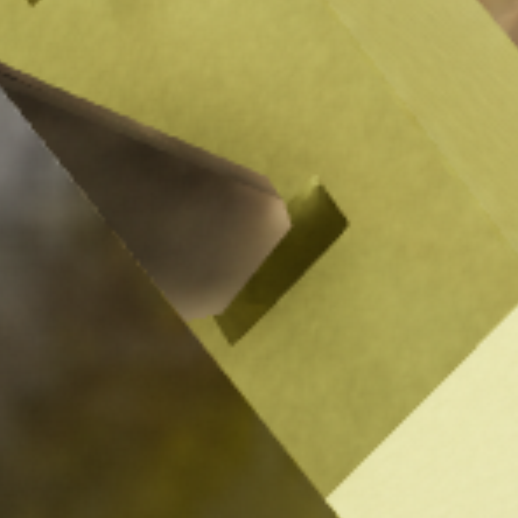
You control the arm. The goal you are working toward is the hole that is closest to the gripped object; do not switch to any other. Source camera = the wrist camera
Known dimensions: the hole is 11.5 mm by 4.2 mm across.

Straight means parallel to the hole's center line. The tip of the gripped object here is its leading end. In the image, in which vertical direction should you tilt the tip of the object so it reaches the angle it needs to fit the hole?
Up
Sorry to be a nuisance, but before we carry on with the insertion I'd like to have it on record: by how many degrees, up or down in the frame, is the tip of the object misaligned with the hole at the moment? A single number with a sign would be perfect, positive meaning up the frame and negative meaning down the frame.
-5°
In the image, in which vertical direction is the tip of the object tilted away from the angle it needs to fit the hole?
Down
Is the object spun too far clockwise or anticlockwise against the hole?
anticlockwise
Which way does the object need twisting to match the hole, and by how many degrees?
Clockwise, 5°
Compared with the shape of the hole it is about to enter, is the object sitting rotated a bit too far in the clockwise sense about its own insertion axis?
No
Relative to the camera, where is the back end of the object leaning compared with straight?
Away from the camera
